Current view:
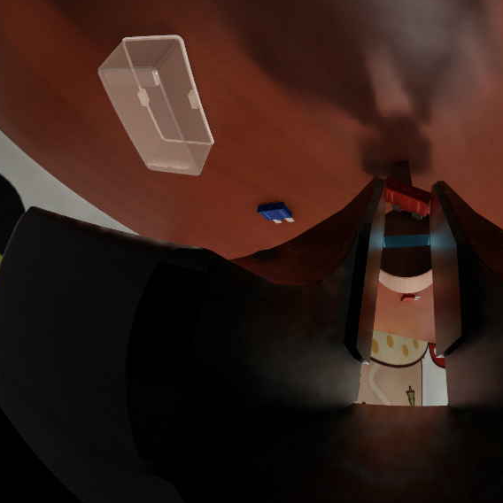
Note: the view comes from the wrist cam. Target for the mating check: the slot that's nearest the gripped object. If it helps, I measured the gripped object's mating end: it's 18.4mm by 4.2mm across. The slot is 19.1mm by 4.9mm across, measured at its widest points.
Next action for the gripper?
Turn the gripped object 28° counterclockwise, as seen from its back end. Shift the gripped object 12.9 mm to the near side. Then push it straight in.

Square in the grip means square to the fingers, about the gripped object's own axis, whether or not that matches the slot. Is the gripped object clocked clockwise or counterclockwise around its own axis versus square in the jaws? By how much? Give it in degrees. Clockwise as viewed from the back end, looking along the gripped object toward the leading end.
clockwise, 23°

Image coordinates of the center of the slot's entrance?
(406,241)

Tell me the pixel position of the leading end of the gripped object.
(406,214)

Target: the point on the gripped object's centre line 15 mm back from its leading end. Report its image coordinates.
(406,195)

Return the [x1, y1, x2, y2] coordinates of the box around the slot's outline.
[383, 234, 429, 247]

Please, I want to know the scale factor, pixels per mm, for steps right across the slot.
2.4

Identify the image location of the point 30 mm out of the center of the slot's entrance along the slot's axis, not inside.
(405,203)

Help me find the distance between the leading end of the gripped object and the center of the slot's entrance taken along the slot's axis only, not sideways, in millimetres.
0.3 mm

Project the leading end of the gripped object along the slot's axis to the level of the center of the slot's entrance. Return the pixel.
(406,214)

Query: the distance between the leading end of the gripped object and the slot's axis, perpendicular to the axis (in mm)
12.9 mm

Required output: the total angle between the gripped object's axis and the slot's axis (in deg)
1°
